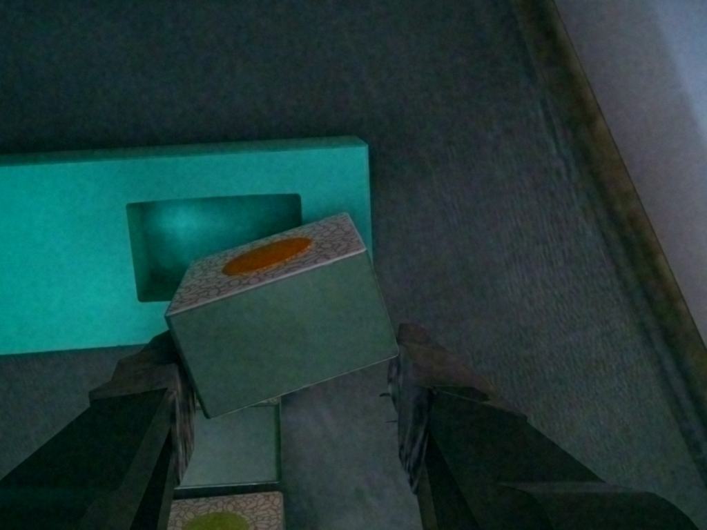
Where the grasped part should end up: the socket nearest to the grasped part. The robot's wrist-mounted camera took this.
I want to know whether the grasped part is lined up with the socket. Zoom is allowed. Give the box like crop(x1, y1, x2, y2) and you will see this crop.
crop(20, 0, 460, 440)
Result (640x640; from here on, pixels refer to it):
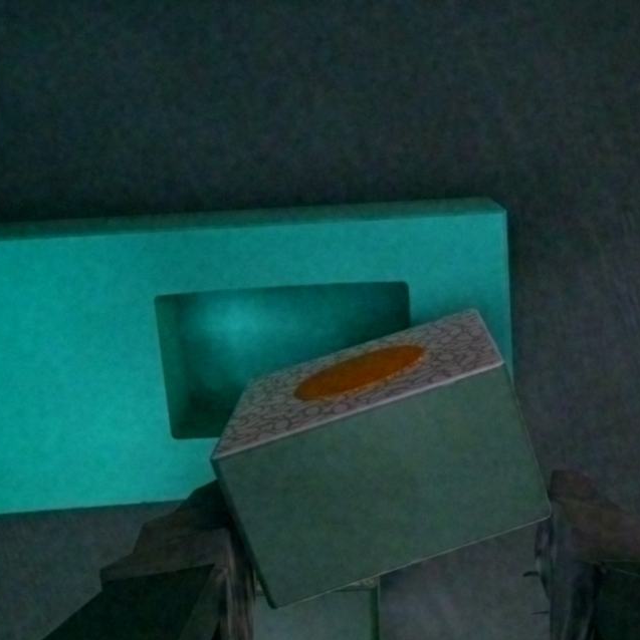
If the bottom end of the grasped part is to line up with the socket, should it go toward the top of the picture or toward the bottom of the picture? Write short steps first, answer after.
Leading end at (383, 405), socket at (289, 360)
Gap along the axis ≈ 7.4 mm
Pushed straight in, it lands at (383, 392)
Its miss has a component of 34.5 px toward the bottom of the picture
Scale that way ≈ 6.06 px/mm
Offset = 34.5 / 6.06 = 5.7 mm
Answer: Up
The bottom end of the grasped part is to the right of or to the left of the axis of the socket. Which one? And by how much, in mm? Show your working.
Leading end at (383, 405), socket at (289, 360)
Gap along the axis ≈ 7.4 mm
Pushed straight in, it lands at (383, 392)
Its miss has a component of 92.6 px to the right
Scale that way ≈ 6.32 px/mm
Offset = 92.6 / 6.32 = 14.7 mm
Answer: Right, 14.7 mm
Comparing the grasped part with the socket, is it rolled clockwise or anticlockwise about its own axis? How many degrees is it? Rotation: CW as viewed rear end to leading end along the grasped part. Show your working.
Across its leading end, its midline runs from (269, 442) to (496, 368)
Matched to the socket, that would run from (263, 414) to (501, 396)
So it's rolled about 15° anticlockwise
Answer: Anticlockwise, 15 deg
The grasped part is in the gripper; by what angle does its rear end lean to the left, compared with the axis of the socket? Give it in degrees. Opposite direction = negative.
-1
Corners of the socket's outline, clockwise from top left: (153, 293), (408, 278), (417, 423), (172, 441)
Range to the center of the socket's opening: 16.9 cm
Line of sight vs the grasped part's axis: 16 deg
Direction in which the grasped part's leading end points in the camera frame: [-0.11, -0.25, 0.96]
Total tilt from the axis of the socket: 1 deg
